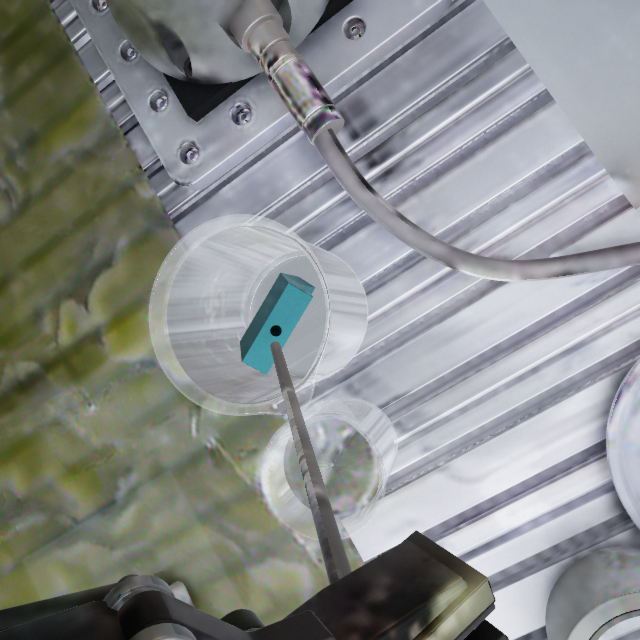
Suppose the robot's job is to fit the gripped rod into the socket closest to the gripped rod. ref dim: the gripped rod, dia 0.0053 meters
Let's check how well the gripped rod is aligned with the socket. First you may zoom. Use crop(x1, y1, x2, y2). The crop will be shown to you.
crop(220, 290, 320, 390)
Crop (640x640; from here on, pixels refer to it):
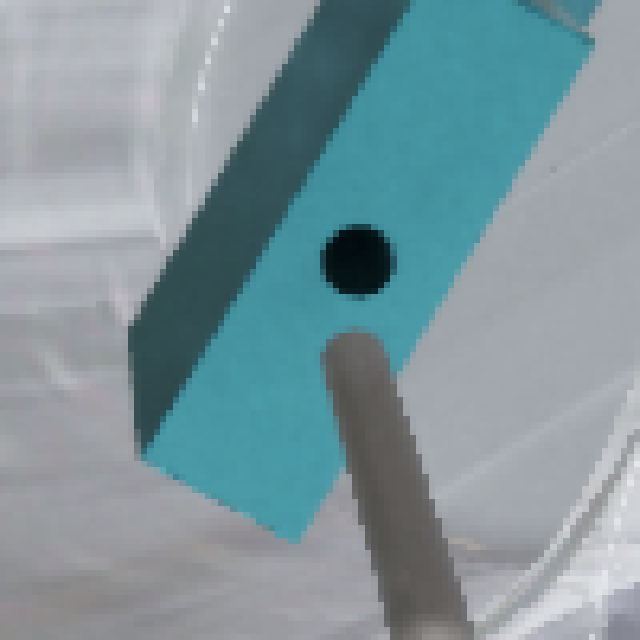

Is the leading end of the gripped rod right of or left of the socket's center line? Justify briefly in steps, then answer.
Leading end at (352, 353), socket at (358, 261)
Gap along the axis ≈ 12.2 mm
Pushed straight in, it lands at (340, 319)
Its miss has a component of 18.8 px left
Scale that way ≈ 11.89 px/mm
Offset = 18.8 / 11.89 = 1.6 mm
Answer: Left

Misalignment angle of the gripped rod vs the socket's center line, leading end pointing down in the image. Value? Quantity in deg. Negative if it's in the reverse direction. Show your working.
Leading end at (352, 353)
50 mm back along its center line: (412, 565)
If it were straight, that would be at (412, 524)
The difference has a component of 41.3 px down in the image
At about 14.28 px/mm, that's 41.3 / 14.28 = 2.9 mm
Its back end leans asin(2.9 / 50) = 3° that way, so its leading end points up in the image
Answer: -3

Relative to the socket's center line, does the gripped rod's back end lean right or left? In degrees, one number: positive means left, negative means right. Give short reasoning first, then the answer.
Leading end at (352, 353)
50 mm back along its center line: (412, 565)
If it were straight, that would be at (412, 524)
The difference has a component of 0.1 px left
At about 14.8 px/mm, that's 0.1 / 14.8 = 0.0 mm
Its back end leans asin(0.0 / 50) = 0° that way
Answer: 0

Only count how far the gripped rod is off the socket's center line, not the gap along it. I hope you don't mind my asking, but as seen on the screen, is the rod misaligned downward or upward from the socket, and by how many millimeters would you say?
Downward, 4.9 mm

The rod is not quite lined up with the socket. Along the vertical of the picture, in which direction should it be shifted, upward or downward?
Upward
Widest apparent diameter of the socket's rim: 75 px
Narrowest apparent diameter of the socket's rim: 71 px
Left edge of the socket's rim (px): (320, 262)
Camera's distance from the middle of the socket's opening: 30.1 cm
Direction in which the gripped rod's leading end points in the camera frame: [-0.16, -0.24, 0.96]
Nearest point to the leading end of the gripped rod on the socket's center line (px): (370, 292)
